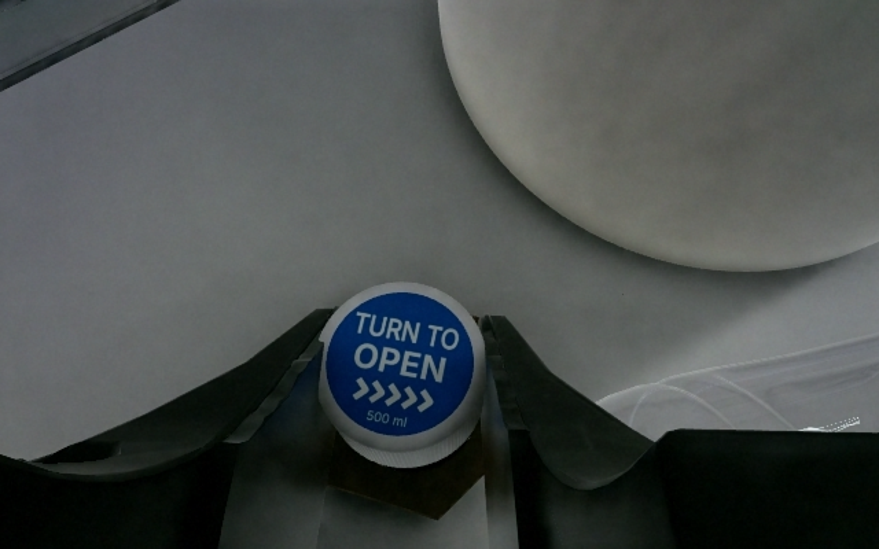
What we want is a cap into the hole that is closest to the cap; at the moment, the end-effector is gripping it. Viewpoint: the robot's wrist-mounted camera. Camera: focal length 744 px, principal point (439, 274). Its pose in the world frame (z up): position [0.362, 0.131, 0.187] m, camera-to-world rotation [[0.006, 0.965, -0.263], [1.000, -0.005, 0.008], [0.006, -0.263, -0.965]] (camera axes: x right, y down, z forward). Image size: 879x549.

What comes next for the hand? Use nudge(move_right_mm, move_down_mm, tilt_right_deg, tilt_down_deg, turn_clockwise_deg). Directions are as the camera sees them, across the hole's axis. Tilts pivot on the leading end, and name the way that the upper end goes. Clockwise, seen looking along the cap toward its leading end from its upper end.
nudge(-0.1, -0.4, 2, 7, 0)
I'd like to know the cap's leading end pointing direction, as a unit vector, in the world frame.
[0.12, 0.03, -0.99]
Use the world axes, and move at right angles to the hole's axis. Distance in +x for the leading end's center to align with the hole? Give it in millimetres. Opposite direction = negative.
-0.4
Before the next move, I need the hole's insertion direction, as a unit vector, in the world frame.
[0.00, 0.00, -1.00]
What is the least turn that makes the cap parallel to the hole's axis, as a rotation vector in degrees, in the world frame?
[-2, 7, 0]
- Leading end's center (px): (406, 387)
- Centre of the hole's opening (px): (410, 400)
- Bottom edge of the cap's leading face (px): (404, 468)
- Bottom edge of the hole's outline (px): (410, 472)
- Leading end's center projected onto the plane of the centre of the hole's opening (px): (411, 402)
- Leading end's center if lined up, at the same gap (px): (406, 385)
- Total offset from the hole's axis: 0.4 mm
